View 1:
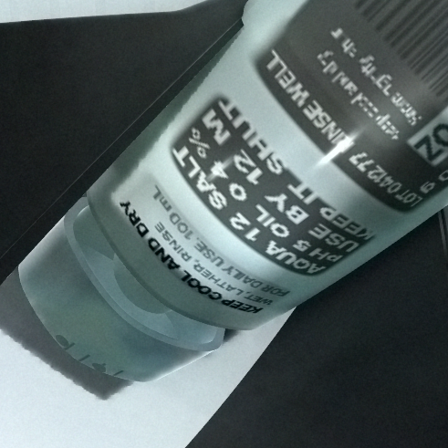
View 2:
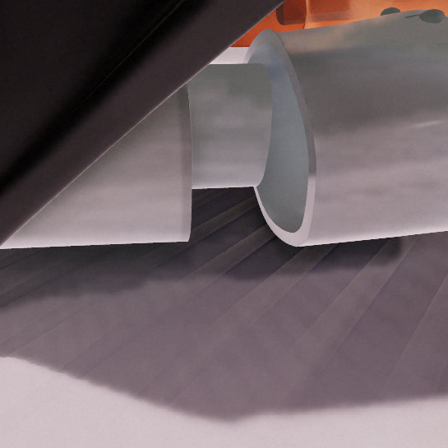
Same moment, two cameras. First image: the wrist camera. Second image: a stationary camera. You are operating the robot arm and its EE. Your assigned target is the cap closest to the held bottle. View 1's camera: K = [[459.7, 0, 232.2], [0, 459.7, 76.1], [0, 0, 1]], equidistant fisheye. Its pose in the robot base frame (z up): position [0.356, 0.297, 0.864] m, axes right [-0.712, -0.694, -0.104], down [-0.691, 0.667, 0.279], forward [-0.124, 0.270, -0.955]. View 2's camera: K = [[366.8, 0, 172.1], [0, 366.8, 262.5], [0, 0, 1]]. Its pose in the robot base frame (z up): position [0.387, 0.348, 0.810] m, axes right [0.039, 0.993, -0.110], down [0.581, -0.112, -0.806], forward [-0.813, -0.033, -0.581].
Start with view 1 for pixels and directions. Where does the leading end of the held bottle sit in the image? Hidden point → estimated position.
(148, 275)
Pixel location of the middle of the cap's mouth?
(149, 276)
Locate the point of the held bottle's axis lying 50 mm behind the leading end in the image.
(328, 131)
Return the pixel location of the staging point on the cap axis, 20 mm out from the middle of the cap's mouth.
(211, 229)
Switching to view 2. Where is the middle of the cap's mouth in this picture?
(267, 137)
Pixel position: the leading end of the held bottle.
(255, 128)
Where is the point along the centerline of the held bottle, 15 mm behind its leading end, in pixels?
(161, 131)
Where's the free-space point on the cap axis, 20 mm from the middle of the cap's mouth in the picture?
(146, 153)
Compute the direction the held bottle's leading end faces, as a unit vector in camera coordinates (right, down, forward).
[1.00, -0.05, 0.05]
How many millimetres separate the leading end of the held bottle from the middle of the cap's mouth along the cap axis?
2.2 mm
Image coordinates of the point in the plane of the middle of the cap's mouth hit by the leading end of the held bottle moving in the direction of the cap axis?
(269, 126)
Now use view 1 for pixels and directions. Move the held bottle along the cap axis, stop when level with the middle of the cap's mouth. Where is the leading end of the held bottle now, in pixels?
(142, 279)
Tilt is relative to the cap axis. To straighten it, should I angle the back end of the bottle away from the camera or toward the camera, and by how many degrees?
Away from the camera, 6 degrees
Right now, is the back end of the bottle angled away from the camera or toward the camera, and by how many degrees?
Toward the camera, 6 degrees
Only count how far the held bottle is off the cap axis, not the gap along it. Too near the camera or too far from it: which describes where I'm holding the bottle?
Too near the camera.
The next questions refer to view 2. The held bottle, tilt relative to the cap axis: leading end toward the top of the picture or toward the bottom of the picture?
down
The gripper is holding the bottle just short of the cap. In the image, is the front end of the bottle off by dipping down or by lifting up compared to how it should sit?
down
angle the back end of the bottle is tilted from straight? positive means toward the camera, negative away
+4°
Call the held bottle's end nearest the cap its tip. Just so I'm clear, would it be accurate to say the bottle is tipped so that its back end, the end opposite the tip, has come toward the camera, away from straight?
Yes
